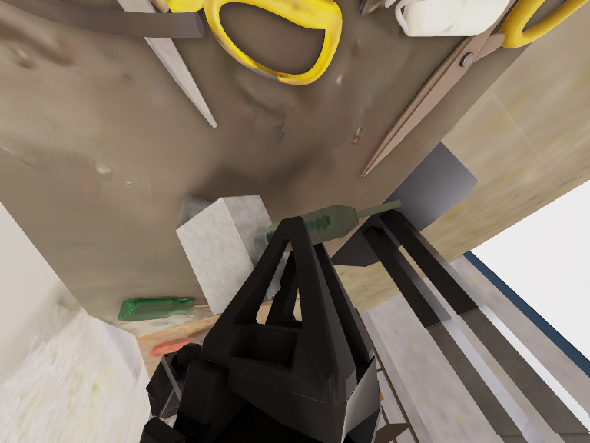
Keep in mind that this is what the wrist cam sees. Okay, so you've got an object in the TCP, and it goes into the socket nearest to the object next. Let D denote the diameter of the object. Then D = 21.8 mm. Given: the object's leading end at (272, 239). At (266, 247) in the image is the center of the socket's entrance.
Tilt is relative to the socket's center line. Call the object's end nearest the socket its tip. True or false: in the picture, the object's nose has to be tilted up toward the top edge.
False
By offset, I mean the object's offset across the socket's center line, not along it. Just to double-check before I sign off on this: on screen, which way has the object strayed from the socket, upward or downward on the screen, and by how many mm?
Upward, 3 mm
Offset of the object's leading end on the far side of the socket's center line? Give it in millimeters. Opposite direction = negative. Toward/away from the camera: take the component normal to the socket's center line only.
3
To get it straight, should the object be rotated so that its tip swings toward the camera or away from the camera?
Away from the camera
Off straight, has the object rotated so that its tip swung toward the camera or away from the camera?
Toward the camera
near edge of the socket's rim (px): (256, 251)
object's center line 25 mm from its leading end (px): (303, 230)
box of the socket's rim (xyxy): [254, 231, 277, 263]
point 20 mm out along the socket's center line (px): (288, 237)
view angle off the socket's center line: 51°
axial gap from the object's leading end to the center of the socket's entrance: 5 mm
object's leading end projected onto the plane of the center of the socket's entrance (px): (267, 242)
